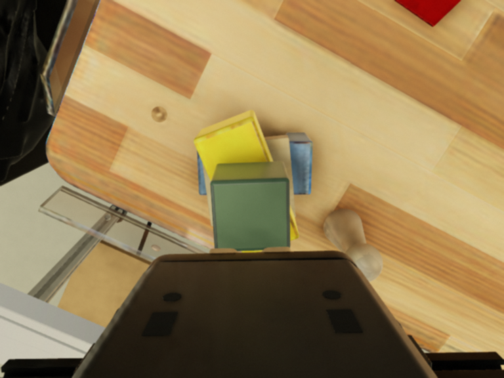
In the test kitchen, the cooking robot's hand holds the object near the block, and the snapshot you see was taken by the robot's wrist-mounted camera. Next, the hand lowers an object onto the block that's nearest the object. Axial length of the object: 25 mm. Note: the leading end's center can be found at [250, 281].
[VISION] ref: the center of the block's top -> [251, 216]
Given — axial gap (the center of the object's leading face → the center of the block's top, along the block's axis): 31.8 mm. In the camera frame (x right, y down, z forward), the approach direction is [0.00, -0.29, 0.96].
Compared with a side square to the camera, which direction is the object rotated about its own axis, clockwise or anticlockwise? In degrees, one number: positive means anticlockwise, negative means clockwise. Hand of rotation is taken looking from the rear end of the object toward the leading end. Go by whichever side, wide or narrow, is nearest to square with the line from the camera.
1
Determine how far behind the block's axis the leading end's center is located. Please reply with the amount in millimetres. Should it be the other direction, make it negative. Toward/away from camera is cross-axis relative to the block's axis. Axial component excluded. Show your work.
Leading end at [250, 281], block at [251, 216]
Gap along the axis ≈ 31.8 mm
Pushed straight on, it lands at [251, 240]
Its miss has a component of 23.6 px away from the viewer
Scale that way ≈ 2.44 px/mm
Offset = 23.6 / 2.44 = 9.7 mm
Answer: 9.7
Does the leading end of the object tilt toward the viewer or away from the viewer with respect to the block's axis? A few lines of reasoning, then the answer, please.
Leading end at [250, 281]
10 mm back along its center line: [250, 301]
If it were straight, that would be at [250, 299]
The difference has a component of 2.3 px away from the viewer
At about 3.03 px/mm, that's 2.3 / 3.03 = 0.8 mm
Its rear end leans asin(0.8 / 10) = 5° that way, so its leading end points toward the viewer
Answer: Toward
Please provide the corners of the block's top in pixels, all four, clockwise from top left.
[209, 181], [289, 178], [290, 250], [214, 253]
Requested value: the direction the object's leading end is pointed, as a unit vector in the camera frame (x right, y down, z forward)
[-0.01, -0.36, 0.93]
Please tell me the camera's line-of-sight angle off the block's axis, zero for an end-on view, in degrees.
21
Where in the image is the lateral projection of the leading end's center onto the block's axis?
[250, 253]
